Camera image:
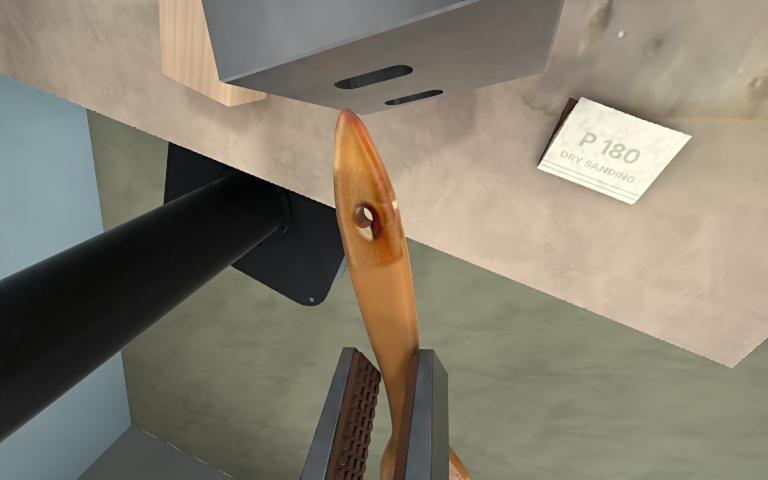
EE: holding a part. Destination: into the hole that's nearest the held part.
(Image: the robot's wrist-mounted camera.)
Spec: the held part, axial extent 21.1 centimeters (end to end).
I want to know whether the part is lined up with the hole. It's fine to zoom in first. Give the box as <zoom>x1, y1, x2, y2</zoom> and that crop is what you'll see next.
<zoom>140, 0, 500, 360</zoom>
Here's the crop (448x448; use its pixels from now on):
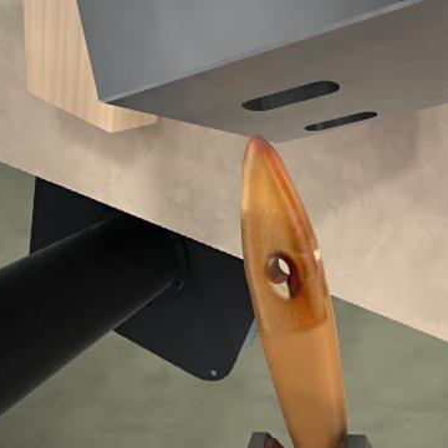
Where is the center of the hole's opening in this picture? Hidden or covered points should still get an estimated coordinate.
[290, 97]
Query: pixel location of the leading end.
[256, 135]
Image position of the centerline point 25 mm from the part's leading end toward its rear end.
[278, 239]
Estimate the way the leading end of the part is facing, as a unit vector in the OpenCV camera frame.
[-0.19, -0.95, -0.24]
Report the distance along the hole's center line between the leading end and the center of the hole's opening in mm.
7.9 mm
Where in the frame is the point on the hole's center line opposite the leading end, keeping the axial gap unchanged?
[295, 131]
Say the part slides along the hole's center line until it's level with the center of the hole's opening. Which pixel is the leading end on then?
[249, 100]
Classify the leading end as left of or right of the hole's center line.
left
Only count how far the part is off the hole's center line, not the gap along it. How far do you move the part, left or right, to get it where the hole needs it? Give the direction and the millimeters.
9.6 mm right
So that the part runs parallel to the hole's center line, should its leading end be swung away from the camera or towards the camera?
away
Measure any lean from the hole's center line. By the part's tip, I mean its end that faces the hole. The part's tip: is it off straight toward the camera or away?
Toward, by 5°.
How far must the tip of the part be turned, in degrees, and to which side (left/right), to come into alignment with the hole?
2 degrees, right
